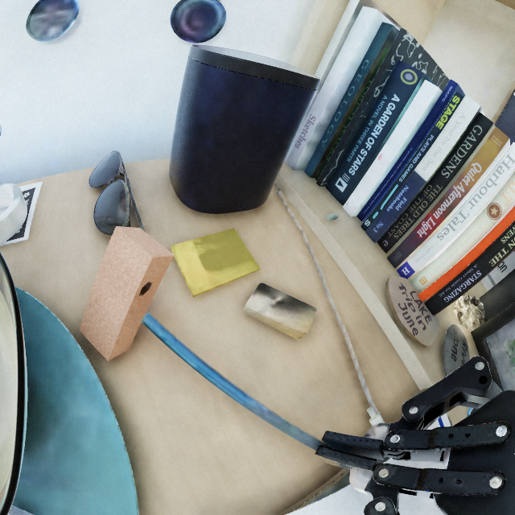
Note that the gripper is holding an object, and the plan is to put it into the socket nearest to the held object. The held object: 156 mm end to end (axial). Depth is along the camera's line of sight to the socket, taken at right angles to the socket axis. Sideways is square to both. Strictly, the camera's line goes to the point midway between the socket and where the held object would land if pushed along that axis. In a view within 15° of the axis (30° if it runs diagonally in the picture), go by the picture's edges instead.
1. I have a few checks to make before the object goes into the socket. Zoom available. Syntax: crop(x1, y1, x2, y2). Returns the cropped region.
crop(90, 260, 190, 360)
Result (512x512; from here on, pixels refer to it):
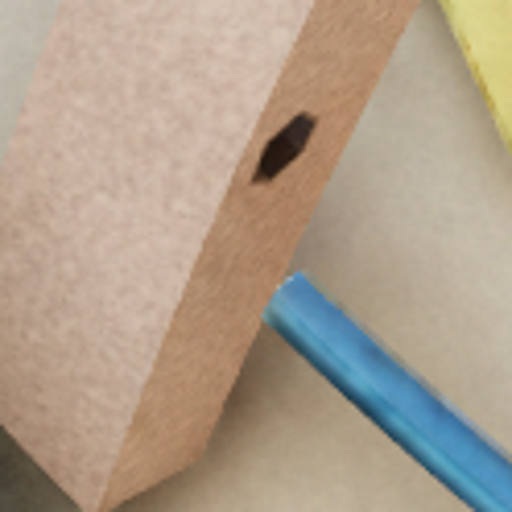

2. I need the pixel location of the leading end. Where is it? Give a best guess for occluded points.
(283, 290)

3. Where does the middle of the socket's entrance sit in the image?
(285, 147)

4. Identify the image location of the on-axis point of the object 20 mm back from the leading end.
(417, 415)

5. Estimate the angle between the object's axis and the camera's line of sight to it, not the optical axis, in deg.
76

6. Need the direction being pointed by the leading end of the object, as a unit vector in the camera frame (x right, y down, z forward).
[-0.77, -0.63, 0.06]

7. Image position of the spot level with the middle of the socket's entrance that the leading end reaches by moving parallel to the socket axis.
(227, 239)

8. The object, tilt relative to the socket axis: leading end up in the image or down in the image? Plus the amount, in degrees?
3° up

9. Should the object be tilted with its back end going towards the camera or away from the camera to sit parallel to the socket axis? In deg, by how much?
6° towards
